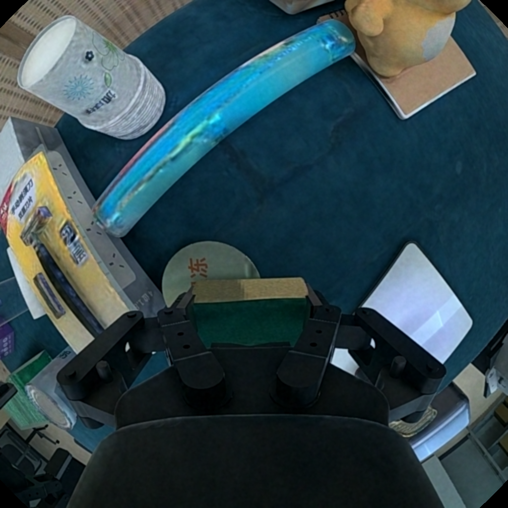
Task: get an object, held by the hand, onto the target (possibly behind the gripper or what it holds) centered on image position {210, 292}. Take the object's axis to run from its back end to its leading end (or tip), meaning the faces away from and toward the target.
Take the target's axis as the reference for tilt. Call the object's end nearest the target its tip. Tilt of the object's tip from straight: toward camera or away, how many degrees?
Toward, 12°

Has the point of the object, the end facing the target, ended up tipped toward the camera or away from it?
Toward the camera

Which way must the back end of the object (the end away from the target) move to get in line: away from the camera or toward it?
Toward it

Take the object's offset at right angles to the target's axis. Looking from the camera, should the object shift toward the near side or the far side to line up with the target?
Near side

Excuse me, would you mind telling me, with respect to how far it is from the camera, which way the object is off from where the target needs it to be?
Too far from the camera

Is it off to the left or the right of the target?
right

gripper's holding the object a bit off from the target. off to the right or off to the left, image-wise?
to the right

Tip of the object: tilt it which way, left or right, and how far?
4° to the right
